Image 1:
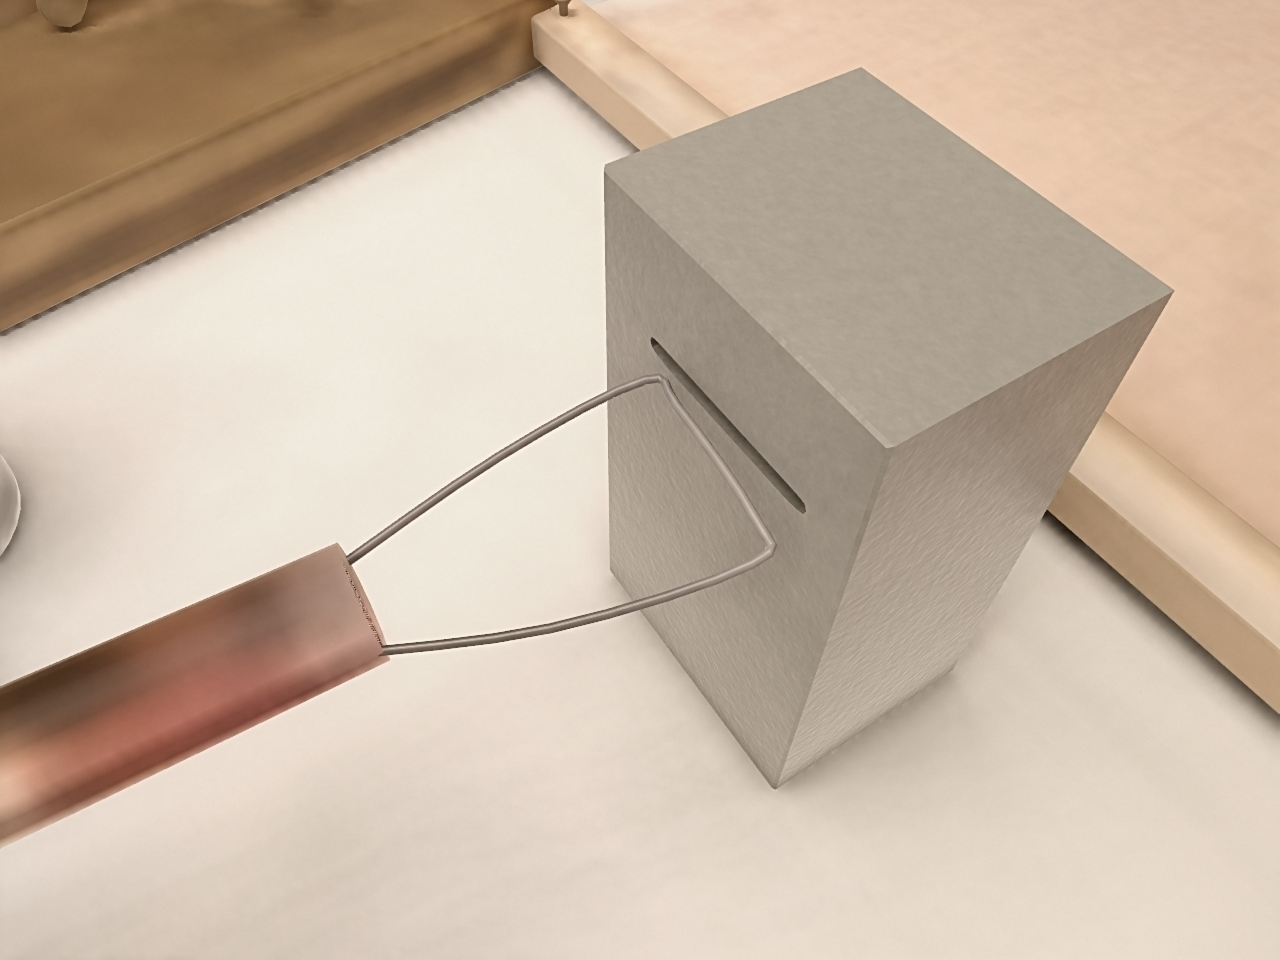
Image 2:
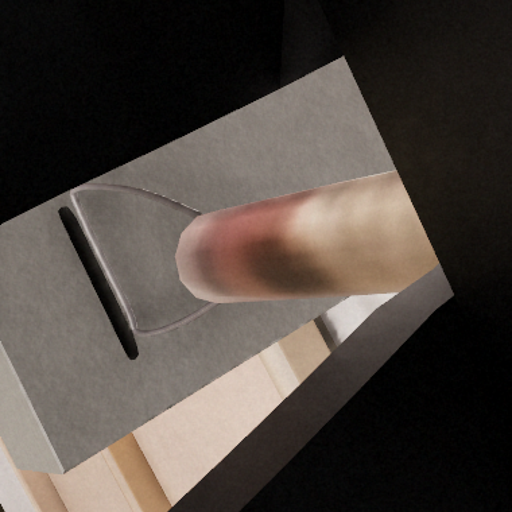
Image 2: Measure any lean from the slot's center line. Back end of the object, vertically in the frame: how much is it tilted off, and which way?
6°, down
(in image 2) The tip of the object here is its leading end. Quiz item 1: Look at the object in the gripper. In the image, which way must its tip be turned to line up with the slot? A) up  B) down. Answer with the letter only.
B
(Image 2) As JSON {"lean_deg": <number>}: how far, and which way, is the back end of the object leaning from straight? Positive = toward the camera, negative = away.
{"lean_deg": -6}
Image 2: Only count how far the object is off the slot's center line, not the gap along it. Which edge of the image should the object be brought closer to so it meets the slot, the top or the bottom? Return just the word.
bottom
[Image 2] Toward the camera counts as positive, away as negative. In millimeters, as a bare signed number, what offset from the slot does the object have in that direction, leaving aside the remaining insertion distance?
-1.4
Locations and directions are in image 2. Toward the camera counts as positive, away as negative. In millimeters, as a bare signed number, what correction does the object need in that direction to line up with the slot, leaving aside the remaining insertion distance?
1.4
